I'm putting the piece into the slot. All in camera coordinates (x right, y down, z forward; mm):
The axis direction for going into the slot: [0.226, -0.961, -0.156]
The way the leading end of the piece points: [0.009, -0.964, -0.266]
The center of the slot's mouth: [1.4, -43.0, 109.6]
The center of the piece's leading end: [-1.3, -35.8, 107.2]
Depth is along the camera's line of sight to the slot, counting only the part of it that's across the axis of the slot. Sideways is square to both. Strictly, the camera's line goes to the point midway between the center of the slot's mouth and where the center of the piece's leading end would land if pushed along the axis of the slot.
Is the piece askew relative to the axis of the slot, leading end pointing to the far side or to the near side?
near side
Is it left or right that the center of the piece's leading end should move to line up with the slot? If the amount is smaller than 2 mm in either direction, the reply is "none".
none
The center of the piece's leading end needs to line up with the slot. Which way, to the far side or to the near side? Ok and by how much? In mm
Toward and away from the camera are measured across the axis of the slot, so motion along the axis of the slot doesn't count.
far side, 3.5 mm
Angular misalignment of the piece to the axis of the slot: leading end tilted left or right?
left
